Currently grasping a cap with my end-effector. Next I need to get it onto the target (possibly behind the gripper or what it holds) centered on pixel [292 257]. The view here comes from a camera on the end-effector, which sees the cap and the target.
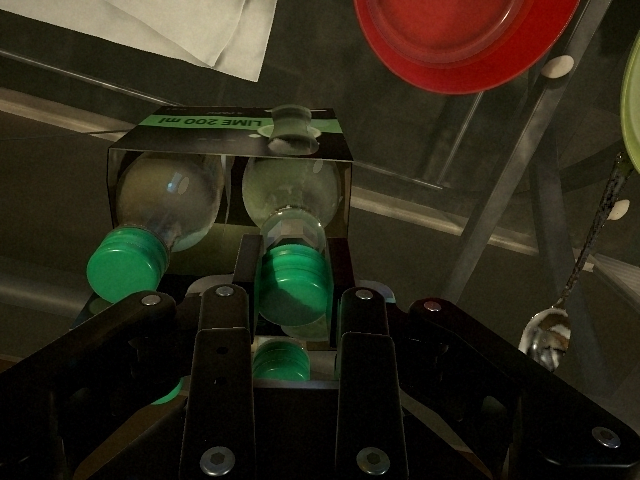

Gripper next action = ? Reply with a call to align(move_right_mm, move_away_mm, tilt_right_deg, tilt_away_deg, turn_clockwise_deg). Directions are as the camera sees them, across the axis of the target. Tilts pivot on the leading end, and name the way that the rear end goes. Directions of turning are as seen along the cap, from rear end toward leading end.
align(0.0, -1.9, 0, -15, 0)
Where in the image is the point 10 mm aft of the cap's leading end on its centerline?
(292, 290)
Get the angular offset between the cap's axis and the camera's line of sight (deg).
46
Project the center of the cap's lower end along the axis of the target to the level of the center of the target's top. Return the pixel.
(292, 262)
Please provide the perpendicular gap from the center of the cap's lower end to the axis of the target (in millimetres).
2
